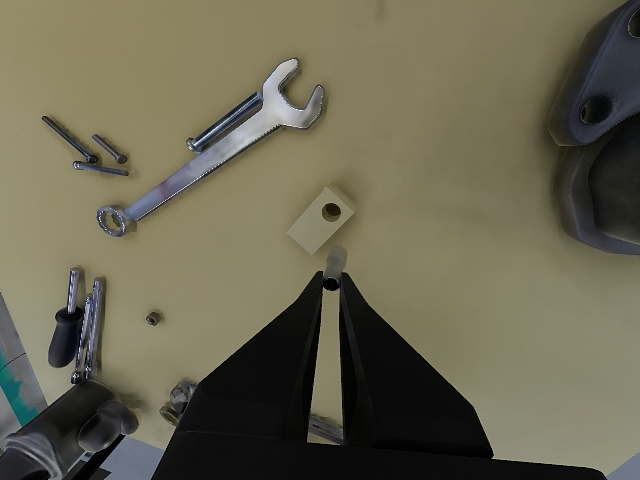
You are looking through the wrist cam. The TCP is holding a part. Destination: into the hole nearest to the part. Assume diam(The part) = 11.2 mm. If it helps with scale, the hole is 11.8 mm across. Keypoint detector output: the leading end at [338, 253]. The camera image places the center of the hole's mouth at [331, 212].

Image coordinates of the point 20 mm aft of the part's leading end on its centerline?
[332, 277]
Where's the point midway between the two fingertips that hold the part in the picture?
[331, 280]
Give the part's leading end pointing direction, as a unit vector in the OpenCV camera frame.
[0.20, -0.57, 0.80]
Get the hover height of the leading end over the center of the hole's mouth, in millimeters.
15 mm
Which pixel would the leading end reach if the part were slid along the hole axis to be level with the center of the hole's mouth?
[340, 244]
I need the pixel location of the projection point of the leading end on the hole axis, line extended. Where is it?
[327, 218]
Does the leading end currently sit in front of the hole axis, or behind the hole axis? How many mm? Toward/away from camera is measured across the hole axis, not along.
behind, 17 mm
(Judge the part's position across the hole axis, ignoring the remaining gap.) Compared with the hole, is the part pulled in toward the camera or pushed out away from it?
Pushed out
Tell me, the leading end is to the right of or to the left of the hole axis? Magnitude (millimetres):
right, 13 mm
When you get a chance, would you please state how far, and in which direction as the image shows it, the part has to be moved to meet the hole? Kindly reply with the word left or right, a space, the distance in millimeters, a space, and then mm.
left 13 mm
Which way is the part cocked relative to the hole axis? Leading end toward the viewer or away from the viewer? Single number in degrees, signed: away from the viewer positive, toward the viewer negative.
-14.0
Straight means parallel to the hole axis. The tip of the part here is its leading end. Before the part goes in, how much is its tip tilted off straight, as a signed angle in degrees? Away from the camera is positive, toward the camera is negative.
-14.0°
